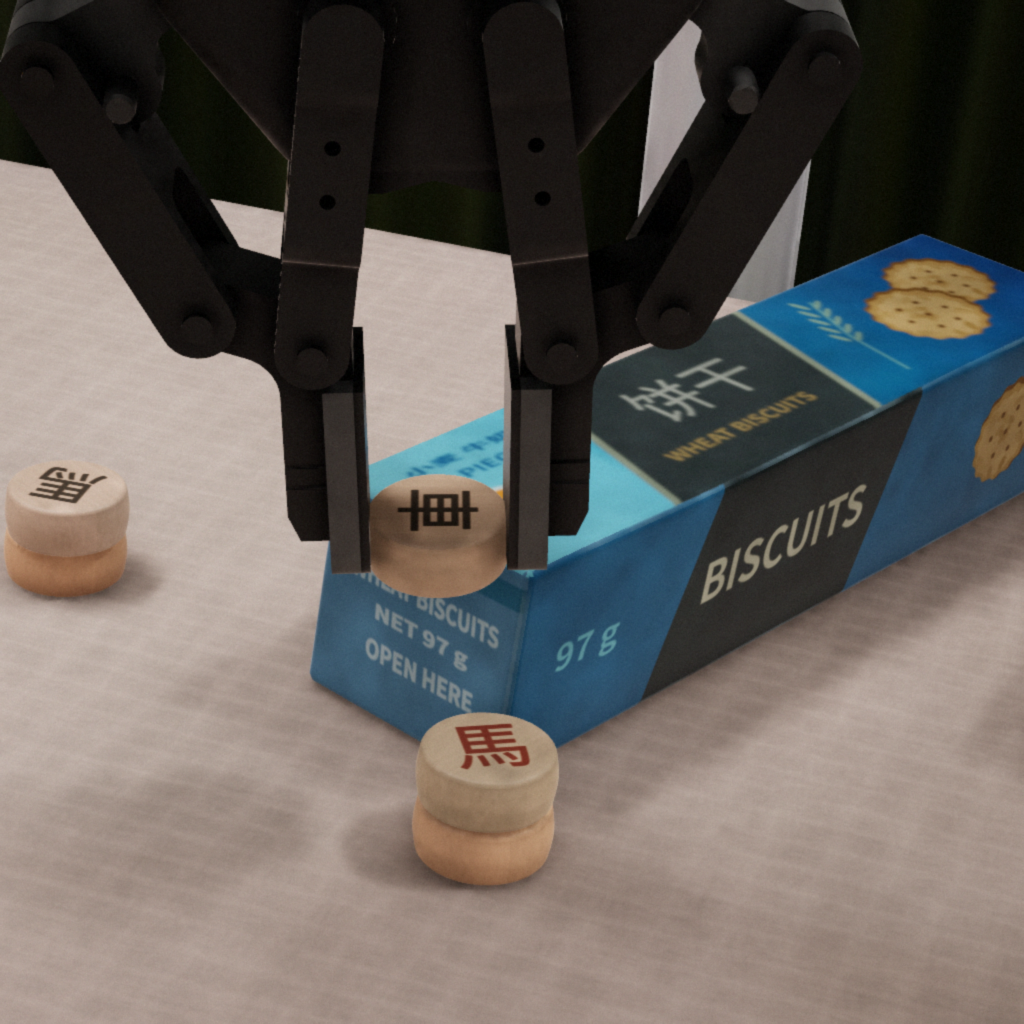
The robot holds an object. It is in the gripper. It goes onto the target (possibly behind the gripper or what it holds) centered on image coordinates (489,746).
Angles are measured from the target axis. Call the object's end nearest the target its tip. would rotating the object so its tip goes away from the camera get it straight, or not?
no

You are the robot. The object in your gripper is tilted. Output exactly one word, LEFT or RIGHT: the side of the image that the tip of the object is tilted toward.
RIGHT

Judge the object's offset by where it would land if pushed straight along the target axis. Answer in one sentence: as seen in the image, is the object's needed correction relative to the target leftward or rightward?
Its needed correction is rightward.

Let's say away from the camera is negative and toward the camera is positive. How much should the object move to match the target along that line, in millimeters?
+10.1 mm

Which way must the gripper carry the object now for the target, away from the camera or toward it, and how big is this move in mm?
Toward the camera, 10.1 mm.

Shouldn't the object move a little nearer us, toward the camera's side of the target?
Yes
